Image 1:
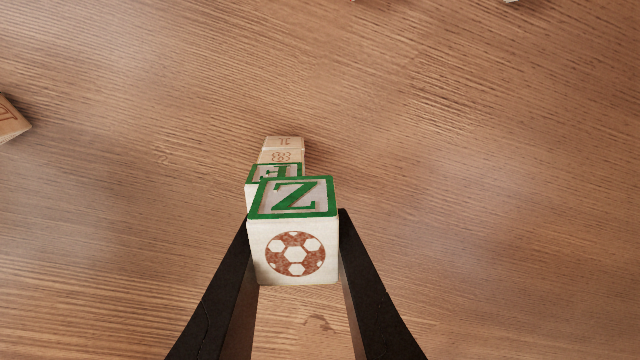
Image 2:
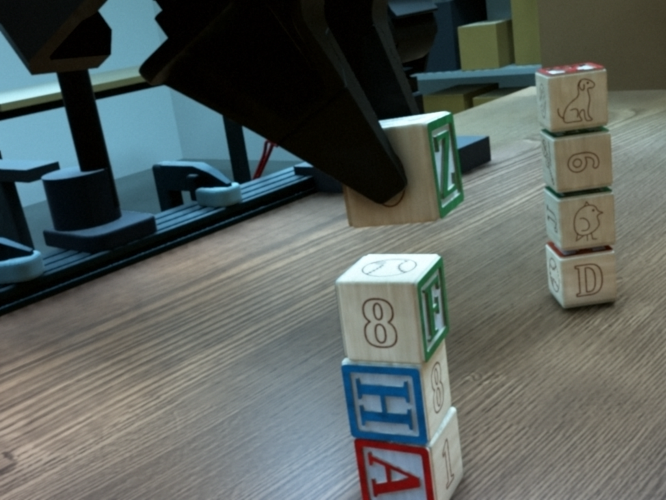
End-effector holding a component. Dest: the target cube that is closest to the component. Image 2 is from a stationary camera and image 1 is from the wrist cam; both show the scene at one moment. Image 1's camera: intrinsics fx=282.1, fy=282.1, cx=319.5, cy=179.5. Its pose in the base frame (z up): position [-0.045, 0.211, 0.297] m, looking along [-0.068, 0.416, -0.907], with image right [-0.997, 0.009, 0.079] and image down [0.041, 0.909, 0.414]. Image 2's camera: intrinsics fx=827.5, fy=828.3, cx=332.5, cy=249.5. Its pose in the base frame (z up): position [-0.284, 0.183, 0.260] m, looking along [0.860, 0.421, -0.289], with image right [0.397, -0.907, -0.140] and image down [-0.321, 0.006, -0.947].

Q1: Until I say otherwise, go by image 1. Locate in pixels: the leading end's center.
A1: (299, 206)
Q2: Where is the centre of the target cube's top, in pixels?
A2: (275, 209)
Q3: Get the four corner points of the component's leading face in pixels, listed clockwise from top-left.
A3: (260, 177), (333, 174), (334, 232), (269, 235)
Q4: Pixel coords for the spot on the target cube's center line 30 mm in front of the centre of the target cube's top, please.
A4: (271, 246)
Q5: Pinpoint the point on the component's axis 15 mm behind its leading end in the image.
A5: (297, 228)
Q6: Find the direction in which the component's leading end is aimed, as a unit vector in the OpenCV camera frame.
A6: [-0.02, -0.47, 0.88]
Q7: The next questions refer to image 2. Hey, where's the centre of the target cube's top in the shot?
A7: (389, 266)
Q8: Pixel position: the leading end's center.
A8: (408, 214)
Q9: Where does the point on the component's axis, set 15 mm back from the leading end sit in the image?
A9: (401, 168)
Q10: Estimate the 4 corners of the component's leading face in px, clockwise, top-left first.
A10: (348, 229), (380, 208), (465, 200), (440, 221)
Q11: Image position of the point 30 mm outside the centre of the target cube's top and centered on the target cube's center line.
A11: (378, 182)
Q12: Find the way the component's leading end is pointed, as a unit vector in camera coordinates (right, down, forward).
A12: [0.17, 0.96, 0.21]
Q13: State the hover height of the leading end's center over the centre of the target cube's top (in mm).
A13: 22.0
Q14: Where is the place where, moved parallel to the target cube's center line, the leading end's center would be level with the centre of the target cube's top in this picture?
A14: (416, 279)
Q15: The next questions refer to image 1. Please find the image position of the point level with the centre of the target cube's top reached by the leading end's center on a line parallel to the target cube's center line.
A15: (298, 184)
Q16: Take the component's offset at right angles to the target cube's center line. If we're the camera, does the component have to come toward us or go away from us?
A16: away from us
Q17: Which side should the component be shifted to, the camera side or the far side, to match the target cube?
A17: The far side, 15.1 mm.
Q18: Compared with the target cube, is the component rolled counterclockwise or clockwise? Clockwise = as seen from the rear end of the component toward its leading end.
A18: counterclockwise
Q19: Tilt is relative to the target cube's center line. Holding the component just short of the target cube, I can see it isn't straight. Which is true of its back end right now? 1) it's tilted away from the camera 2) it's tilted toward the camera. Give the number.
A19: 1
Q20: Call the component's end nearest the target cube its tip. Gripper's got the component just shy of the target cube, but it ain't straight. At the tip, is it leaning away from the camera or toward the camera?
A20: Toward
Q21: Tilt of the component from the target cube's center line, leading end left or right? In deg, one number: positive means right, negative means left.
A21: 3
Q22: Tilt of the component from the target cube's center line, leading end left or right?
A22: right
